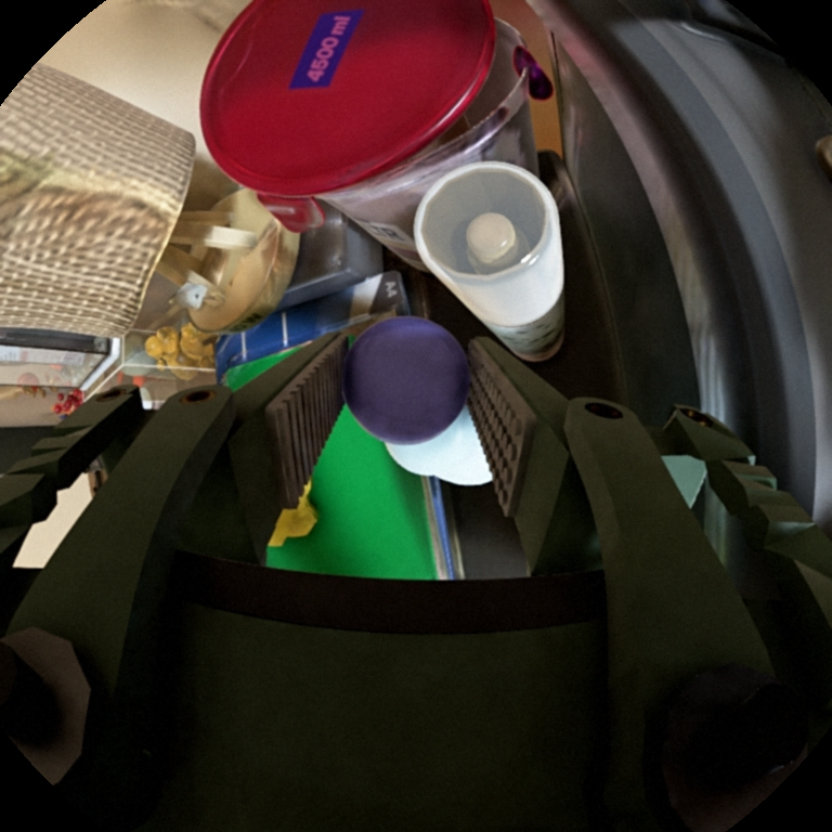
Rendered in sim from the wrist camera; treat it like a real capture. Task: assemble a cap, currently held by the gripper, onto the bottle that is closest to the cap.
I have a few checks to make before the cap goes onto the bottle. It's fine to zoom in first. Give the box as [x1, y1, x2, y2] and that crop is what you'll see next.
[270, 200, 600, 530]
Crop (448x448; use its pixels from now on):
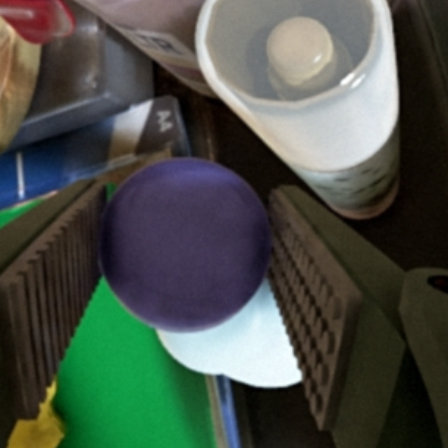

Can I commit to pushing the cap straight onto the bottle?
No. Tilt the cap's rear end 12° toward the bottom of the picture and 26° away from the viewer, pivoting on its leading end. Shift the cap 14.8 mm toward the bottom of the picture and 2.8 mm toward the viewer. Then slide it straight on.

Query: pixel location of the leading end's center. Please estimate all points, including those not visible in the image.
[183, 252]

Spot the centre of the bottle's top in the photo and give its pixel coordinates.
[210, 307]

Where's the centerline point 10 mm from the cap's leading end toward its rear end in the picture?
[184, 242]

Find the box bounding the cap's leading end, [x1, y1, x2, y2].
[103, 178, 263, 333]

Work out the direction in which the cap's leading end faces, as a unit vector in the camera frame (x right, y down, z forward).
[-0.04, 0.18, 0.98]

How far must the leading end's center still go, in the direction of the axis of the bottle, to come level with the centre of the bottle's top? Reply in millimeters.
10.9 mm

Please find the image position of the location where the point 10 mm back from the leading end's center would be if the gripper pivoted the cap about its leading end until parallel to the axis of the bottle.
[166, 251]
